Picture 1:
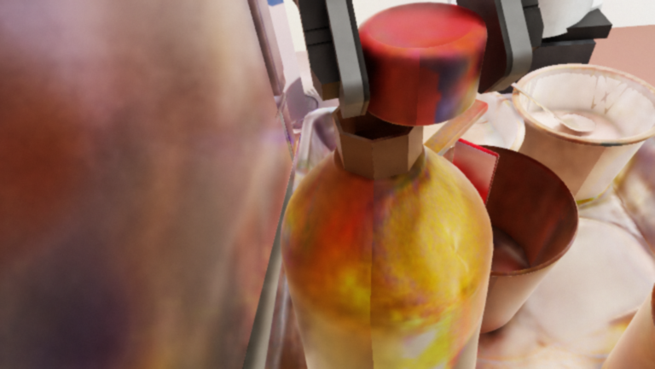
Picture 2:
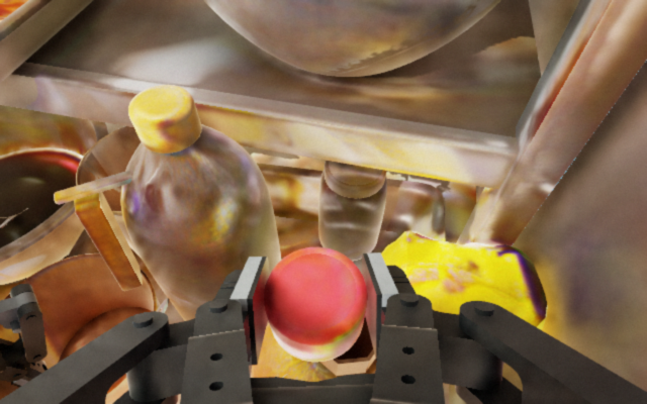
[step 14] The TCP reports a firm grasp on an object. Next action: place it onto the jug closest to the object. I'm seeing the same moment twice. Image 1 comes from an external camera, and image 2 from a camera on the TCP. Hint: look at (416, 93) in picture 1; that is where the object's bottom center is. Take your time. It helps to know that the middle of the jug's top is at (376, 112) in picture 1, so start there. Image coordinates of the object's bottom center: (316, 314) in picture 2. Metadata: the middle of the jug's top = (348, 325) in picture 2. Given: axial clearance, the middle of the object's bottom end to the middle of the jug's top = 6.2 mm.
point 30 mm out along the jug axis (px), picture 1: (371, 23)
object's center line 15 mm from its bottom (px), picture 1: (417, 48)
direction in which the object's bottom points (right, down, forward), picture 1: [0.13, 0.69, 0.71]
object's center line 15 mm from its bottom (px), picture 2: (316, 298)
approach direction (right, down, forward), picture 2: [-0.01, 0.60, 0.80]
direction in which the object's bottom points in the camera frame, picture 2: [0.00, 0.59, 0.80]
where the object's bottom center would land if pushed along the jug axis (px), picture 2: (316, 320)
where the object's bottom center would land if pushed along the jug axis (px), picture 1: (415, 109)

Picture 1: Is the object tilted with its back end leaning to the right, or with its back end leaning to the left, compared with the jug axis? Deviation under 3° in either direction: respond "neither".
neither

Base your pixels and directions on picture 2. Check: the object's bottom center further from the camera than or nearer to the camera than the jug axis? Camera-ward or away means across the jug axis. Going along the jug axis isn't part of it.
further

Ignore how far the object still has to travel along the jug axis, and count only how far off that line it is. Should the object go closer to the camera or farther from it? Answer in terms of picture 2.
Closer
